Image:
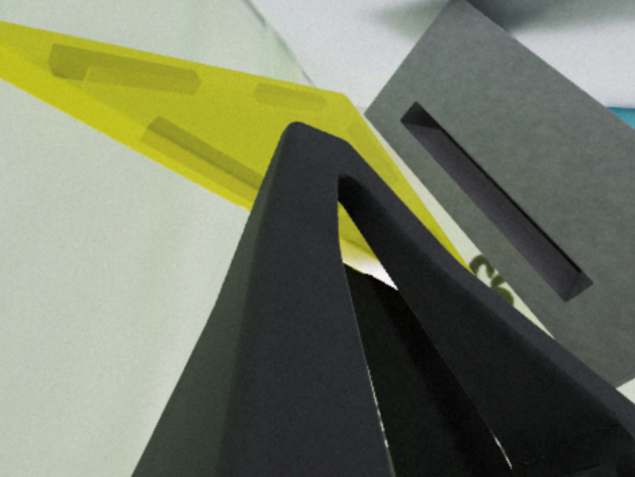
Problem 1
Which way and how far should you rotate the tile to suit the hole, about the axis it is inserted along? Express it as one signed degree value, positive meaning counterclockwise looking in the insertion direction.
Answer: +6°
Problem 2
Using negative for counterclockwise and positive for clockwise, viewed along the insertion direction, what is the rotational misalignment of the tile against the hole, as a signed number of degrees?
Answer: +6°
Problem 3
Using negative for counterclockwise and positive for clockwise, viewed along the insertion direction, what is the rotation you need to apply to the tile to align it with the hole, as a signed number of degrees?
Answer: -6°
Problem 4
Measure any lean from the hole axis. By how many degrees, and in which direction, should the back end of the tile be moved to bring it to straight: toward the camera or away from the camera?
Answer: 2°, away from the camera
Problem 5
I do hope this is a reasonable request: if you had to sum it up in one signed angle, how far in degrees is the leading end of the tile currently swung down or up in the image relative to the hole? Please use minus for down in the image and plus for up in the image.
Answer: +3°
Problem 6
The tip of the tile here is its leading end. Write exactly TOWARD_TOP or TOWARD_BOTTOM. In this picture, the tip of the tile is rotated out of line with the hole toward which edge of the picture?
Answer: TOWARD_TOP
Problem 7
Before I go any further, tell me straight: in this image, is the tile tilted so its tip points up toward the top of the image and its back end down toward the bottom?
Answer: Yes
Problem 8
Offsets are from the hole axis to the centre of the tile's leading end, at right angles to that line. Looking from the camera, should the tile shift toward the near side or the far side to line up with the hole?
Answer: Near side
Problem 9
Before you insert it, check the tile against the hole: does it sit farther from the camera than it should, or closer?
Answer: Farther
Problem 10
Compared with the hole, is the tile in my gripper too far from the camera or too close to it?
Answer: It's too far from the camera.
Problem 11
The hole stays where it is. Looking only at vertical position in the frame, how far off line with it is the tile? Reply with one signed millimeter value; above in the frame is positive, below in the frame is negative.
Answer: -1 mm
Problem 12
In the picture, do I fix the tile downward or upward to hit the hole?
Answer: Fix it upward in the picture.
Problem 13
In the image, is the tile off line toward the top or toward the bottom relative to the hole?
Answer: Toward the bottom
